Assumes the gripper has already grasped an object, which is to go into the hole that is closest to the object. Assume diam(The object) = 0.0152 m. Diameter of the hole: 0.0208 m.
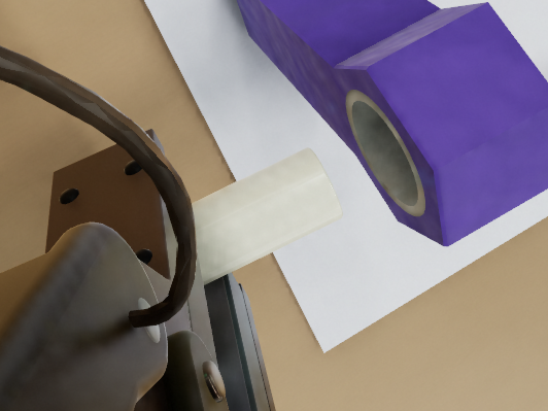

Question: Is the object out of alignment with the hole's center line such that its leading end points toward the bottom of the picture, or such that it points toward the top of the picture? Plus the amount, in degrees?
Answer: down, 3°
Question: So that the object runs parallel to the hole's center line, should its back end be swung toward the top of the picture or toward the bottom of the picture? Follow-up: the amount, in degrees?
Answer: down, 3°
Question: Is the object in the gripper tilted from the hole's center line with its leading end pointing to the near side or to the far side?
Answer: near side
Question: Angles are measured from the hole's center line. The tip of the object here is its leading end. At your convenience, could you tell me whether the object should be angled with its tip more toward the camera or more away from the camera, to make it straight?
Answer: Away
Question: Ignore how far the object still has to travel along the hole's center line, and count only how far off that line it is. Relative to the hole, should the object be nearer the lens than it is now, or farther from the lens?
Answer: Nearer
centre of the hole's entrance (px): (383, 153)
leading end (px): (325, 182)
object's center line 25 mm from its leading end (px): (209, 238)
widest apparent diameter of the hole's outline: 120 px
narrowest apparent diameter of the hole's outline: 35 px
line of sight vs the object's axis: 83°
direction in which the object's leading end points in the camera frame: [0.90, -0.44, 0.04]
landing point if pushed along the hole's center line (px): (363, 161)
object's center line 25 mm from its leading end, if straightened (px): (212, 245)
